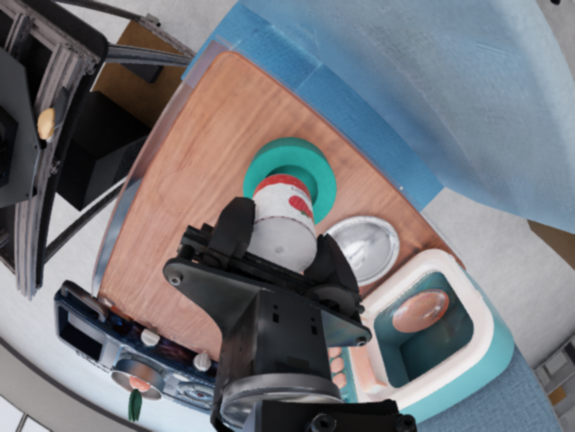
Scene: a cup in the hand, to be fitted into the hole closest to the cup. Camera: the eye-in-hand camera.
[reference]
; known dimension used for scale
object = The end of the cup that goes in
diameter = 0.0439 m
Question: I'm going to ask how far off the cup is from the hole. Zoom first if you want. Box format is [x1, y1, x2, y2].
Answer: [200, 140, 340, 280]
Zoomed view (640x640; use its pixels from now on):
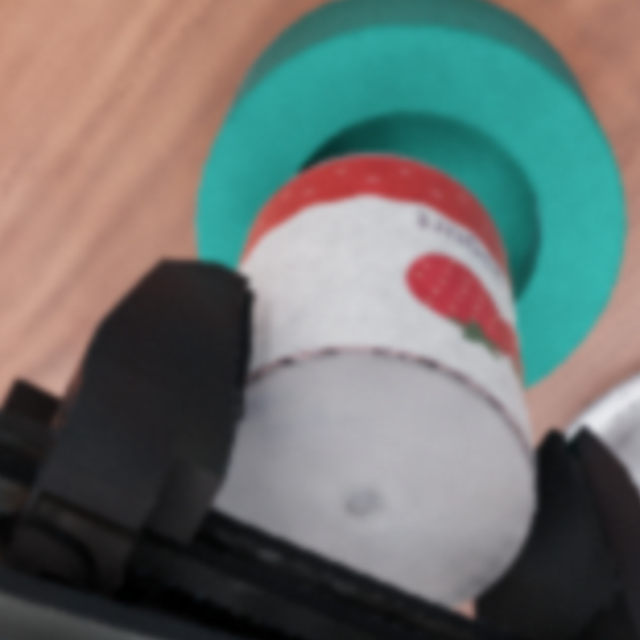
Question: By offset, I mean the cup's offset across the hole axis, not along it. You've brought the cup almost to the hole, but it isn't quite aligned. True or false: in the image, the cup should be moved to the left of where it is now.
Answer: False
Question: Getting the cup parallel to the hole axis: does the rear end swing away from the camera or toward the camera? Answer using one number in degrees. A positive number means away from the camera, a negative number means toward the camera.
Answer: -4
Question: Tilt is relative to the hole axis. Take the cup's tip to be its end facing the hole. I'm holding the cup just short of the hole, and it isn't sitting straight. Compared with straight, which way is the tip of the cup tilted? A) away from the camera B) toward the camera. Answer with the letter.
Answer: B
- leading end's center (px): (374, 272)
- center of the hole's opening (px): (411, 236)
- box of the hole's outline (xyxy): [281, 112, 541, 351]
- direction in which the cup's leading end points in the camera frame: [0.01, -0.53, 0.85]
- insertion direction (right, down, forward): [0.00, -0.47, 0.88]
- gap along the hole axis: 16.8 mm
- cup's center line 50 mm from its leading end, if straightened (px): (367, 433)
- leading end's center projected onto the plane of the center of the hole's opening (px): (376, 233)
